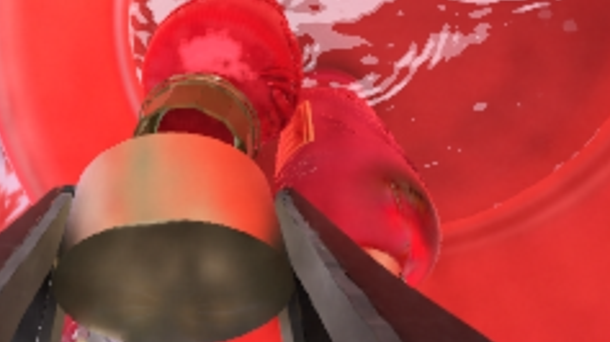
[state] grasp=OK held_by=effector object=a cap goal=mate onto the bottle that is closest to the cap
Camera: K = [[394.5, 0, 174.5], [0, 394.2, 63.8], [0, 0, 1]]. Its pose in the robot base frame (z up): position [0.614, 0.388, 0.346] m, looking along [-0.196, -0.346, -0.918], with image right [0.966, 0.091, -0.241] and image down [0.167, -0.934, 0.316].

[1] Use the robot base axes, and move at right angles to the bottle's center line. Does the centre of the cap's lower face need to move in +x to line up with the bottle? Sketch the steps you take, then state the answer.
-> Move right ≈ -0.7 mm, along [0.98, -0.21, 0.00]
Move away from the camera ≈ 10.9 mm, along [-0.21, -0.98, 0.00]
x: -0.7 × 0.98 + 10.9 × -0.21 = -3.0 mm
Answer: no
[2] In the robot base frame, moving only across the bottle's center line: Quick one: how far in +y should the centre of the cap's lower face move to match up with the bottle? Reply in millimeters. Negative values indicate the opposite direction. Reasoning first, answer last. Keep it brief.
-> Move right ≈ -0.7 mm, along [0.98, -0.21, 0.00]
Move away from the camera ≈ 10.9 mm, along [-0.21, -0.98, 0.00]
y: -0.7 × -0.21 + 10.9 × -0.98 = -10.5 mm
Answer: -10.5
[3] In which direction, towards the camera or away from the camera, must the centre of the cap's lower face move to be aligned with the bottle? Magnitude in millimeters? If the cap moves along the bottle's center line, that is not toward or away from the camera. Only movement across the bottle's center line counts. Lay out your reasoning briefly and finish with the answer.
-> Leading end at [173, 202], bottle at [187, 159]
Gap along the axis ≈ 35.3 mm
Pushed straight on, it lands at [199, 134]
Its miss has a component of 27.7 px towards the camera
Scale that way ≈ 2.56 px/mm
Offset = 27.7 / 2.56 = 10.8 mm
Answer: away, 10.8 mm
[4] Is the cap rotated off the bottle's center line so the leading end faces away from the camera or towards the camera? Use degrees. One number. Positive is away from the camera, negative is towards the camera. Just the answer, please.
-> -9
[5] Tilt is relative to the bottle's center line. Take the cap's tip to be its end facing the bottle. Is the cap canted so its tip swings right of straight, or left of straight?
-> Left
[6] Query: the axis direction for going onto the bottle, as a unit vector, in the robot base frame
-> [0.00, 0.00, -1.00]
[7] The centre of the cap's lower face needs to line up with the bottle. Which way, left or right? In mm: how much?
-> left, 0.7 mm
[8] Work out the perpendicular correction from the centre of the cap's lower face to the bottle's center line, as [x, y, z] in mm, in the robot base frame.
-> [-3.0, -10.5, 0.0]
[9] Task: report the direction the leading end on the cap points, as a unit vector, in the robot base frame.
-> [-0.25, 0.22, -0.94]
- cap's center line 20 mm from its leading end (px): [172, 284]
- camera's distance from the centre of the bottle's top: 13.8 cm
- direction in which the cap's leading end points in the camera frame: [0.00, -0.54, 0.84]
